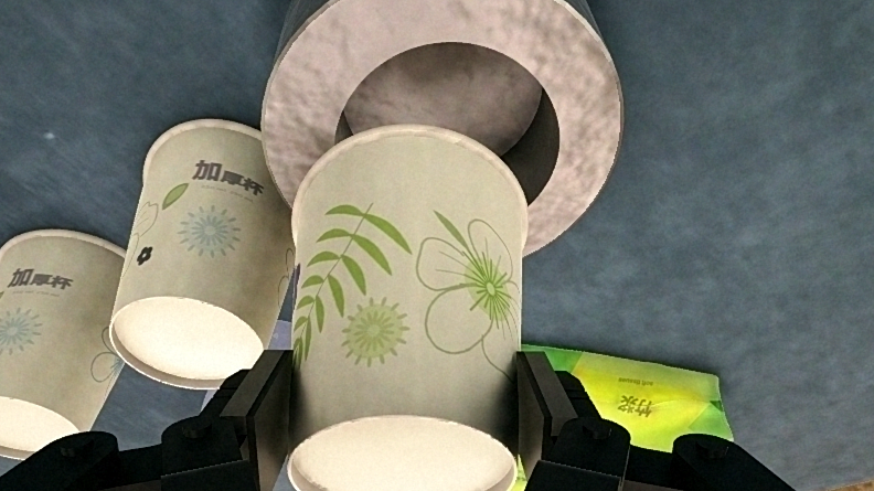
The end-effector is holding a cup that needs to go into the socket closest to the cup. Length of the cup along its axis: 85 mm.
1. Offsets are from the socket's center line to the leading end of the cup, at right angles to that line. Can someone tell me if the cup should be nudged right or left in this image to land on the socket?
It should be nudged right.
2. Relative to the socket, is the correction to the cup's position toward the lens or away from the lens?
Toward the lens
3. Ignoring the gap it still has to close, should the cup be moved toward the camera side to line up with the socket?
Yes
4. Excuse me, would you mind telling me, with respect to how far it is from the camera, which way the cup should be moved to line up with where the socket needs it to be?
Nearer the camera
